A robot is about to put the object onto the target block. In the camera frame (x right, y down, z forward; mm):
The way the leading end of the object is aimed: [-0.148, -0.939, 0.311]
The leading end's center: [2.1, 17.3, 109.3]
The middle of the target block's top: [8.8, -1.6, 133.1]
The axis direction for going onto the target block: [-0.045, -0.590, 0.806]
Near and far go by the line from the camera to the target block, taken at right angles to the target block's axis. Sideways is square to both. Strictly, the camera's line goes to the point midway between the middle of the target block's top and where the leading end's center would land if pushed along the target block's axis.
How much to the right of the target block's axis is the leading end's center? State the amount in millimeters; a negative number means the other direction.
-8.1
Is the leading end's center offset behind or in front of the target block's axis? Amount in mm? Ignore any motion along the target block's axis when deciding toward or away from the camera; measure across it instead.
0.3 mm behind
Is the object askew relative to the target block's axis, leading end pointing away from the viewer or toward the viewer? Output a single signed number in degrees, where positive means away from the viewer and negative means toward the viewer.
-35.7
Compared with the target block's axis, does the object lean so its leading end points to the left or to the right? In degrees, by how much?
2.3 degrees left
